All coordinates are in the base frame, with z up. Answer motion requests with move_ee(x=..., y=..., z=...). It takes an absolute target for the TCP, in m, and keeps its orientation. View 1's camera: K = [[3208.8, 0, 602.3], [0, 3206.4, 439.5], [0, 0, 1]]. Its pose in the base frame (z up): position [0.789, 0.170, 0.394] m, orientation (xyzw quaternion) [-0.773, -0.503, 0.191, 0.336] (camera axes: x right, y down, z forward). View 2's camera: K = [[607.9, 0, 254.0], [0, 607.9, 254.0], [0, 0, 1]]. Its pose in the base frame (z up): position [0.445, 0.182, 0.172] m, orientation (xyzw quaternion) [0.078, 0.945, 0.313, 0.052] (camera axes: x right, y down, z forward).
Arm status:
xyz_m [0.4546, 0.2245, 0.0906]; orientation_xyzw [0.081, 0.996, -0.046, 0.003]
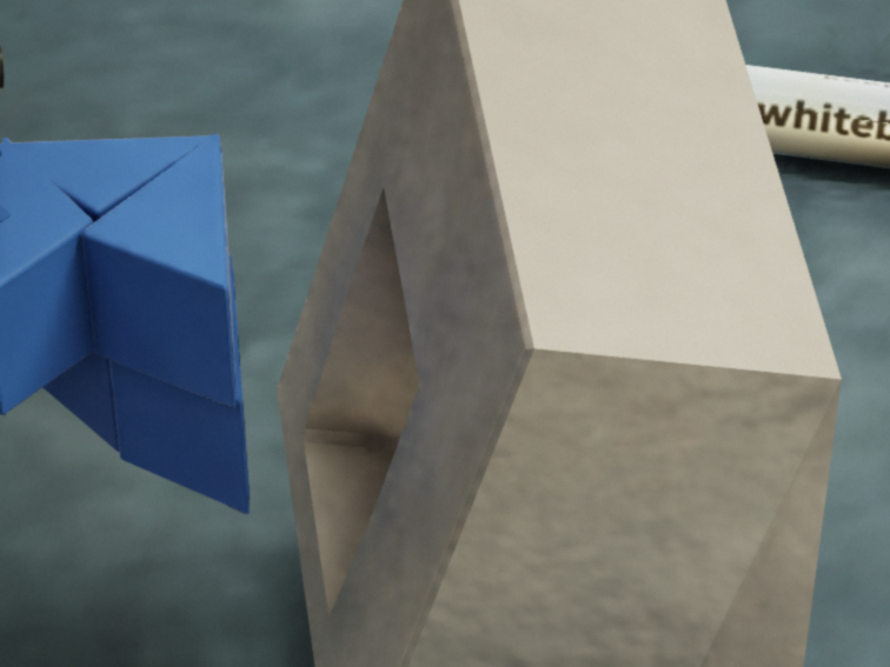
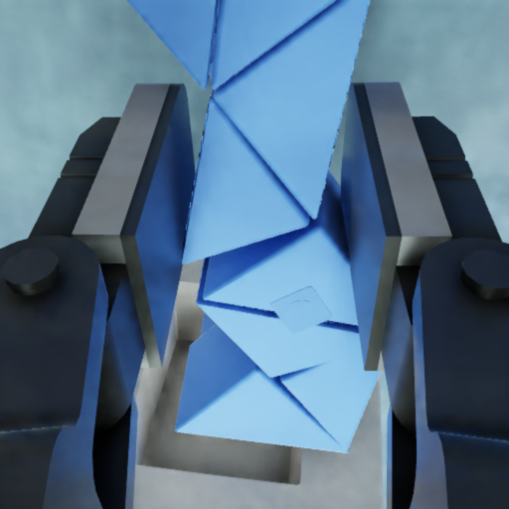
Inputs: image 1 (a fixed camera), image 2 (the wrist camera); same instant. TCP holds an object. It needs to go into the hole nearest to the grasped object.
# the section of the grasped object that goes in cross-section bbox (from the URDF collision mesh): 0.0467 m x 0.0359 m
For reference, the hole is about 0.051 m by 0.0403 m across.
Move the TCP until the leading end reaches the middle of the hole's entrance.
move_ee(x=0.4682, y=0.2371, z=0.0813)
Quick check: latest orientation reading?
[0.081, 0.996, -0.046, 0.003]
